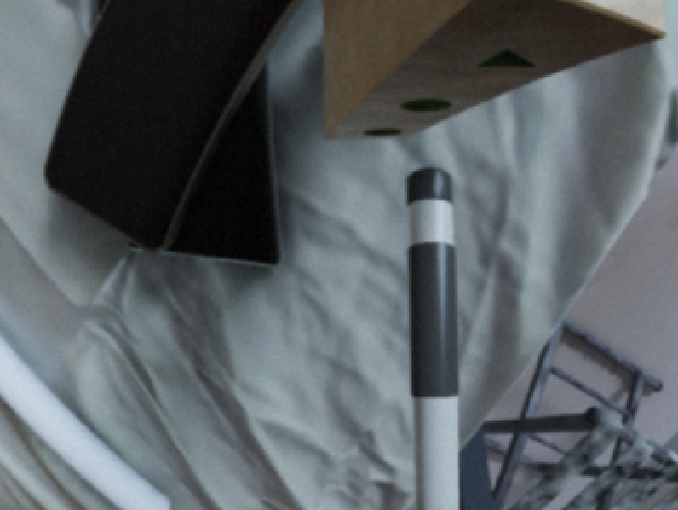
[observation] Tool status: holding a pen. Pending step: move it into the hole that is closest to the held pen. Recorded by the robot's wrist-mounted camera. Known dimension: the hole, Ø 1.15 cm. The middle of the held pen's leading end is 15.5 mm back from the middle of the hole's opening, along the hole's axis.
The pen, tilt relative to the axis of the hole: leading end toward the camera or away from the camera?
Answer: away

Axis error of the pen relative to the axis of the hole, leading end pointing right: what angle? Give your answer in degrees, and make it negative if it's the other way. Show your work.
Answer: Leading end at (429, 175)
50 mm back along its center line: (435, 411)
If it were straight, that would be at (435, 393)
The difference has a component of 0.6 px left
At about 4.55 px/mm, that's 0.6 / 4.55 = 0.1 mm
Its rear end leans asin(0.1 / 50) = 0° that way
Final answer: 0

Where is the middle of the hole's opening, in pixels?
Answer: (426, 105)

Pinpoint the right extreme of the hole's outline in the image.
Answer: (453, 105)

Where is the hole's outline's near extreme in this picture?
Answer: (426, 99)

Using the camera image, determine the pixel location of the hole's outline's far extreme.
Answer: (426, 111)

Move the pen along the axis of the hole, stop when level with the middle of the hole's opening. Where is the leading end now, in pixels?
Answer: (426, 106)
